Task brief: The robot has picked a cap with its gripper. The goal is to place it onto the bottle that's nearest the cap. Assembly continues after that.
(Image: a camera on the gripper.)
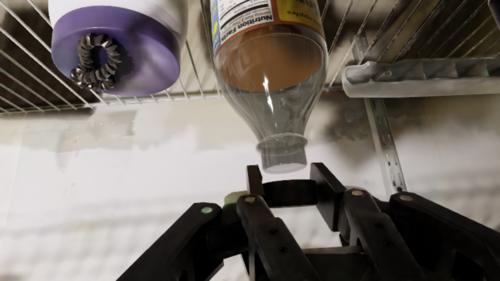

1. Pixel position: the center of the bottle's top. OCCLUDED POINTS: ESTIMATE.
[284, 169]

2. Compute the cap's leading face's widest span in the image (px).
55 px

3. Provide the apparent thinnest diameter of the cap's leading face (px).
6 px

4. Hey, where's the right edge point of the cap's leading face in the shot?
[315, 181]

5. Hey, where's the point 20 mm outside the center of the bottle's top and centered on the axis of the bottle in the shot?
[289, 206]

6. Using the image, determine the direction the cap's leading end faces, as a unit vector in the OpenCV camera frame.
[-0.06, -0.96, 0.26]

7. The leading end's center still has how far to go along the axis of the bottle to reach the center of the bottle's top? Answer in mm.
7.0 mm

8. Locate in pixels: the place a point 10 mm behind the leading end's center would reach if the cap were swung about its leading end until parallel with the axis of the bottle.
[290, 201]

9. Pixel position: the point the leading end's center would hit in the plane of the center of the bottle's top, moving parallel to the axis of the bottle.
[286, 170]

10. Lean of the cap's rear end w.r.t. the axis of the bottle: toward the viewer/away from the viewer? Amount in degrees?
Away, 4°

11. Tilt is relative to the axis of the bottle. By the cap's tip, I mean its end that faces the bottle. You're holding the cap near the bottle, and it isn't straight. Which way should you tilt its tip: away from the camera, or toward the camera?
away

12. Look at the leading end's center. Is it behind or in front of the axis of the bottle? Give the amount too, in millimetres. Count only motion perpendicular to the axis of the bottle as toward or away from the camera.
Unclear from this view: probably between 4.0 mm in front and 6.0 mm behind. I'd look again from closer, or from another side.
